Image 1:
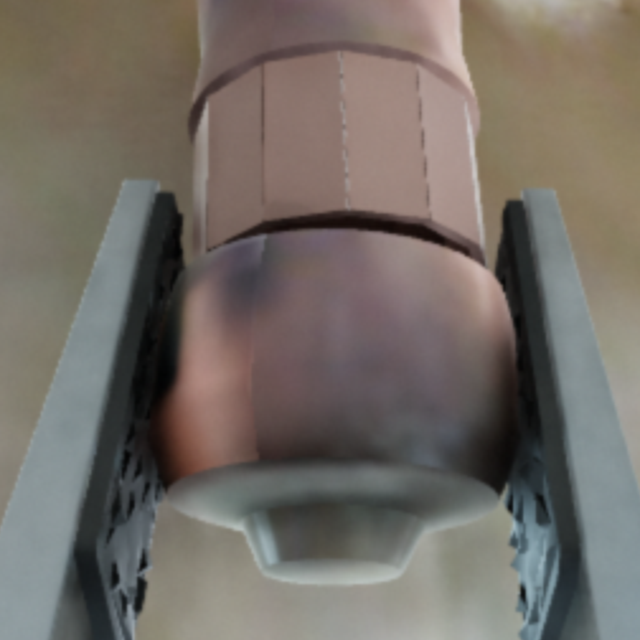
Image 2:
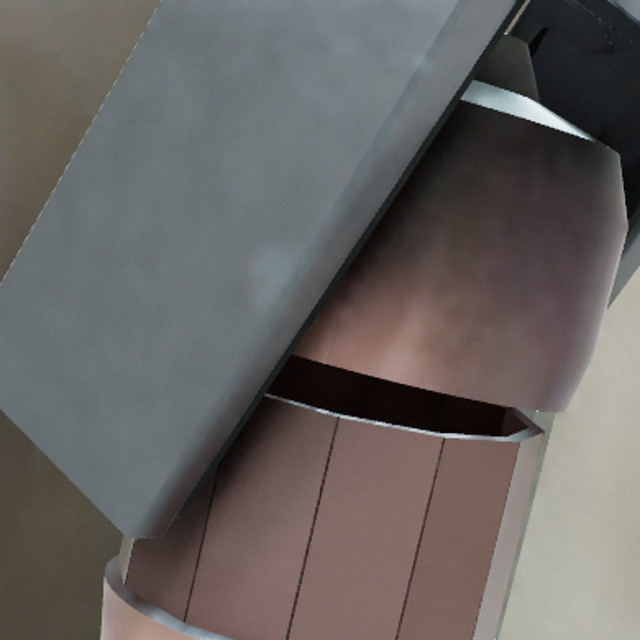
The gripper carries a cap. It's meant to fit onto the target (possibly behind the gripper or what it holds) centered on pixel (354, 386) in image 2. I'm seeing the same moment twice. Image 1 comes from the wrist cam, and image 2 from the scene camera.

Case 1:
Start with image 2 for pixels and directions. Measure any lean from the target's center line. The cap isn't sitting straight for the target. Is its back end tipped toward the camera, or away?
Away
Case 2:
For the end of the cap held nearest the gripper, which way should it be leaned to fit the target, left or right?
left
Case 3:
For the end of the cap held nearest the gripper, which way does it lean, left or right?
right
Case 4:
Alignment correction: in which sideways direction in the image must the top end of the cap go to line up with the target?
Left
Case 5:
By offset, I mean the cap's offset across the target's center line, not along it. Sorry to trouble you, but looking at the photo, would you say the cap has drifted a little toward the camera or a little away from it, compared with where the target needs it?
away
